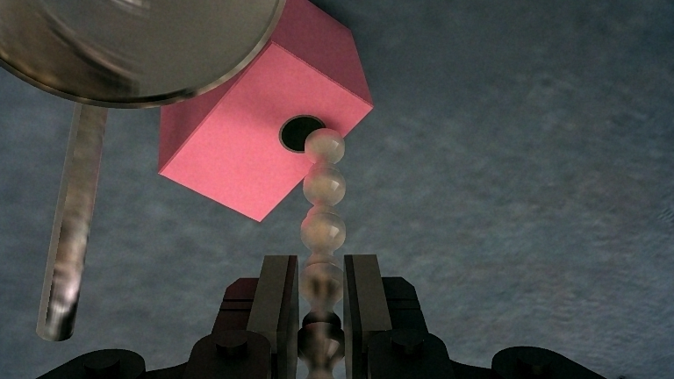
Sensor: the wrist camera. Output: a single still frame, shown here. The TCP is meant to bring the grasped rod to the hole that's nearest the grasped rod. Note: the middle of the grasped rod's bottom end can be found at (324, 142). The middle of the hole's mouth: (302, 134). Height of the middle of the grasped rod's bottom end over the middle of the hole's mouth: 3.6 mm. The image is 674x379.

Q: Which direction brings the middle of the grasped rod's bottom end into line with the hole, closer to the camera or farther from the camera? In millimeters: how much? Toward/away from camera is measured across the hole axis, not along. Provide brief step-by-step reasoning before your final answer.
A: Leading end at (324, 142), hole at (302, 134)
Gap along the axis ≈ 3.6 mm
Pushed straight in, it lands at (323, 133)
Its miss has a component of 3.5 px farther from the camera
Scale that way ≈ 2.83 px/mm
Offset = 3.5 / 2.83 = 1.2 mm
So: 1.2 mm closer

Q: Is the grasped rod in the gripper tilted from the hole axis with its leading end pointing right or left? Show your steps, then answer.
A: Leading end at (324, 142)
50 mm back along its center line: (321, 283)
If it were straight, that would be at (353, 278)
The difference has a component of 32.4 px left
At about 4.42 px/mm, that's 32.4 / 4.42 = 7.3 mm
Its rear end leans asin(7.3 / 50) = 8° that way, so its leading end points right
So: Right
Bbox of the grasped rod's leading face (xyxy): [305, 126, 344, 156]
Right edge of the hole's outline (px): (324, 130)
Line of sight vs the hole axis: 38°
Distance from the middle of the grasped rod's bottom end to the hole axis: 5.7 mm
